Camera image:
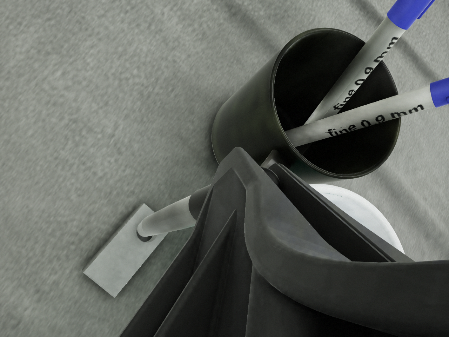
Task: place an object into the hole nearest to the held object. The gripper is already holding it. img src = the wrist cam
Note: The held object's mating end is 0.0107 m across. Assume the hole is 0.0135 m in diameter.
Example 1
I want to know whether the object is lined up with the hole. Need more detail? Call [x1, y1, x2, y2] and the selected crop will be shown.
[100, 180, 200, 280]
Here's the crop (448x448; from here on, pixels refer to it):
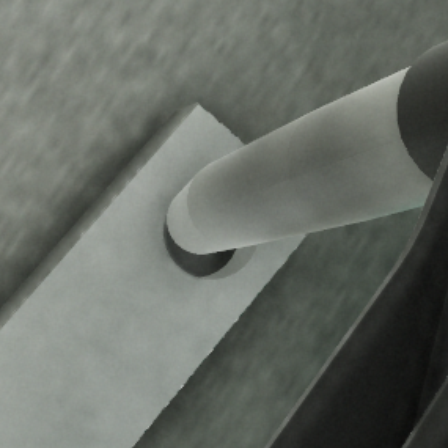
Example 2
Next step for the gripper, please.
Tilt the object's back end 2 degrees left and 6 degrees down in the image, pivoting on its leading end. Move the object 2.4 mm right and 1.3 mm down in the image. Then guide it straight in.
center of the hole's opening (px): (211, 230)
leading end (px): (198, 221)
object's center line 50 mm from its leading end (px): (295, 169)
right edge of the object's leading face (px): (230, 221)
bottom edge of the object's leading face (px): (197, 255)
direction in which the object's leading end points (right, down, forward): [-0.40, 0.25, 0.88]
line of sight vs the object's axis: 14 degrees
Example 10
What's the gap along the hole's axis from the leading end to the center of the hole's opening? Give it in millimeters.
Can't tell exactly when looking along the axis: roughly 0 to 9 mm. A side view would settle it.
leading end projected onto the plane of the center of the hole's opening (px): (194, 221)
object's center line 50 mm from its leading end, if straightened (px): (276, 215)
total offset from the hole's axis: 2.7 mm
